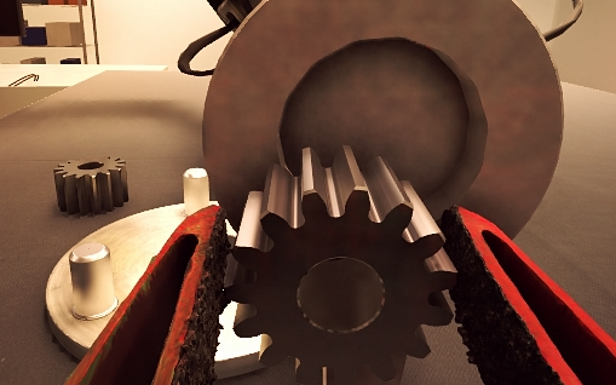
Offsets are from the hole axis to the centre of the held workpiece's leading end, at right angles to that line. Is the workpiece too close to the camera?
No.
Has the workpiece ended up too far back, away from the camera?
Yes
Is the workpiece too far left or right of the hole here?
left
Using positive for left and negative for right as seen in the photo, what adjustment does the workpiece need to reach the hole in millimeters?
-17.0 mm
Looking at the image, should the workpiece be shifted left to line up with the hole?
No
